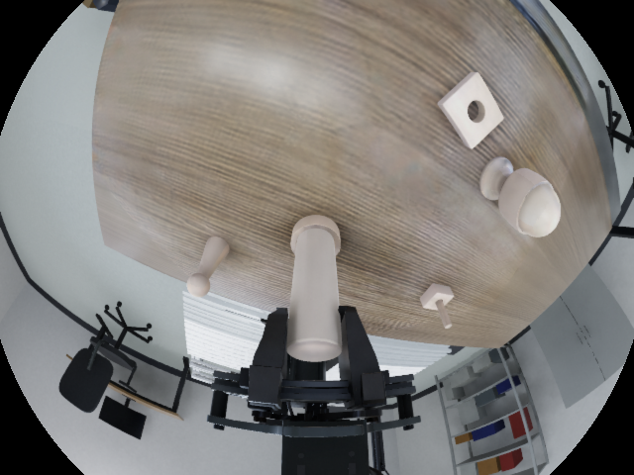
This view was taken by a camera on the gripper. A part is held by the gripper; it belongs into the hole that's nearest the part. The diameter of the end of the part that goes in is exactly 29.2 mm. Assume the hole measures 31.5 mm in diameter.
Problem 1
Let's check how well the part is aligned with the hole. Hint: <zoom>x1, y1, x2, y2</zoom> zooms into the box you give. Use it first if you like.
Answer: <zoom>190, 160, 400, 370</zoom>
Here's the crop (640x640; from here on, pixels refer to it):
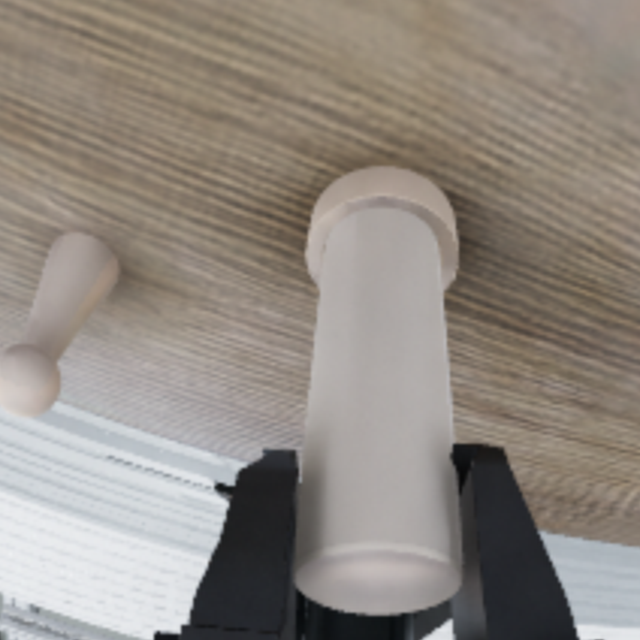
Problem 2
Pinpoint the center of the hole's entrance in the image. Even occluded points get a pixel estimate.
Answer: [382, 260]
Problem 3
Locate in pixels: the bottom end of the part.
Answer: [381, 252]
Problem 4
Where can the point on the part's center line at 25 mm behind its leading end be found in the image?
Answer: [380, 321]
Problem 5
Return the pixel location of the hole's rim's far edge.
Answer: [381, 305]
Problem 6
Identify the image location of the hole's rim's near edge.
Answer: [383, 210]
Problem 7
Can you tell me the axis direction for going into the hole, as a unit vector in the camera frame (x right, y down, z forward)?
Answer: [0.01, -0.59, 0.81]
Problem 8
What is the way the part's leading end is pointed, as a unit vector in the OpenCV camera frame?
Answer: [0.00, -0.62, 0.79]
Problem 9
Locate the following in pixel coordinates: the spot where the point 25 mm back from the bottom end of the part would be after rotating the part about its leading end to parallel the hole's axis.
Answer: [380, 318]
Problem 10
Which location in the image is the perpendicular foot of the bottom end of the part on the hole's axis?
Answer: [382, 269]
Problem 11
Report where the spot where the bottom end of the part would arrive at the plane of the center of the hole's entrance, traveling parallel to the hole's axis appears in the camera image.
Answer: [381, 243]
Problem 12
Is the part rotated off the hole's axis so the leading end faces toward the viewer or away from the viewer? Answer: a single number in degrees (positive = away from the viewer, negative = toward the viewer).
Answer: -2
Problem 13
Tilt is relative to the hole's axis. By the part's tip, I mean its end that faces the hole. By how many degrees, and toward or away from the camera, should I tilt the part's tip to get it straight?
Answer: 2 degrees, away from the camera.
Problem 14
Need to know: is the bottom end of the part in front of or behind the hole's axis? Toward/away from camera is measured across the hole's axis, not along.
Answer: in front
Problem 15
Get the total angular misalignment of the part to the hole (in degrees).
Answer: 2
